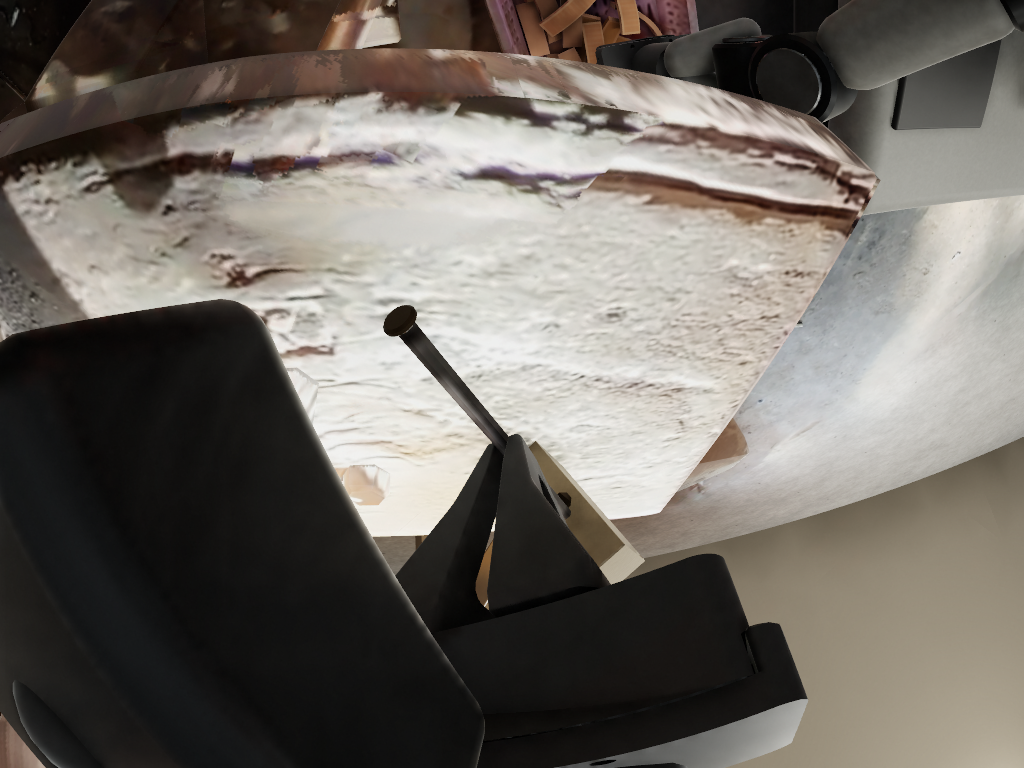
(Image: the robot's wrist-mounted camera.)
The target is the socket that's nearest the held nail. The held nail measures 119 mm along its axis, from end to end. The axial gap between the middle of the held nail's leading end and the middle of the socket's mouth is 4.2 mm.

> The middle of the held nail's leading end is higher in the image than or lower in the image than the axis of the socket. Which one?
lower
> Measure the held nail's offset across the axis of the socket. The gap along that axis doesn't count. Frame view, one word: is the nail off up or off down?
down
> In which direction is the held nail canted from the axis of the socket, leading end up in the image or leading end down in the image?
down
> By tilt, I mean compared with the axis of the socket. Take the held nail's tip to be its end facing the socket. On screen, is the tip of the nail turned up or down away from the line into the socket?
down
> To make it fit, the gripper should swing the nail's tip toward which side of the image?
Right
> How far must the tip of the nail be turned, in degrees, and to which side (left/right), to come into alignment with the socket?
4 degrees, right
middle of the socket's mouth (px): [561, 501]
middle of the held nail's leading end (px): [565, 513]
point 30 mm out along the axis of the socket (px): [530, 477]
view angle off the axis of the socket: 29°
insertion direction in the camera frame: [0.46, 0.49, 0.74]
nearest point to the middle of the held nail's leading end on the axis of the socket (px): [557, 498]
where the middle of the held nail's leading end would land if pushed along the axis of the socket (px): [569, 516]
